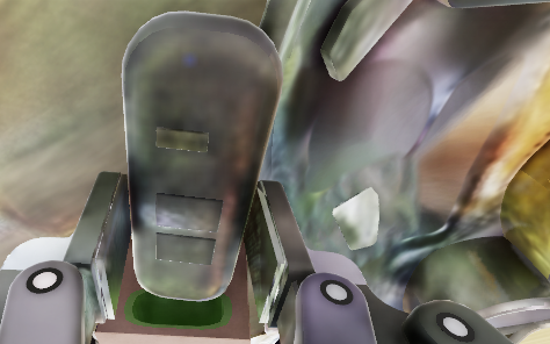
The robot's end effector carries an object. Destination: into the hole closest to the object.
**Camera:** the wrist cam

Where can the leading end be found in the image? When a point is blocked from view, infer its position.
(181, 291)
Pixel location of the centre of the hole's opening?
(177, 308)
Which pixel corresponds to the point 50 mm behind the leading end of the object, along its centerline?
(190, 189)
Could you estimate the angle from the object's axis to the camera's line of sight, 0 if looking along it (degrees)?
35.1°
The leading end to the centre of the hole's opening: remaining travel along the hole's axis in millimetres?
9 mm
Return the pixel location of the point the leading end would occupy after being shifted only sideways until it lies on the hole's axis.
(176, 295)
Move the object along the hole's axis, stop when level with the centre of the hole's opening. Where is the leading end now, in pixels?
(182, 303)
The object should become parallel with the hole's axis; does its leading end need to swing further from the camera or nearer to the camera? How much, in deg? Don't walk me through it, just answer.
nearer, 2.3°
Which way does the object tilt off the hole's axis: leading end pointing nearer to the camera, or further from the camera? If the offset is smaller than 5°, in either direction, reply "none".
none
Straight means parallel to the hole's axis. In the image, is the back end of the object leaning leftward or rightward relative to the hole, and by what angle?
Rightward, 6.7°
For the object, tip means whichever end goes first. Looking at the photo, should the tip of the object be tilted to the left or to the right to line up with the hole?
To the right.
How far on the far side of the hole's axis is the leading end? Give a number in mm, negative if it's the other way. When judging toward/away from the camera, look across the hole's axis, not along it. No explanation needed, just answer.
2
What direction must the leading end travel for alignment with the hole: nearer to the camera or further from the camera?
nearer
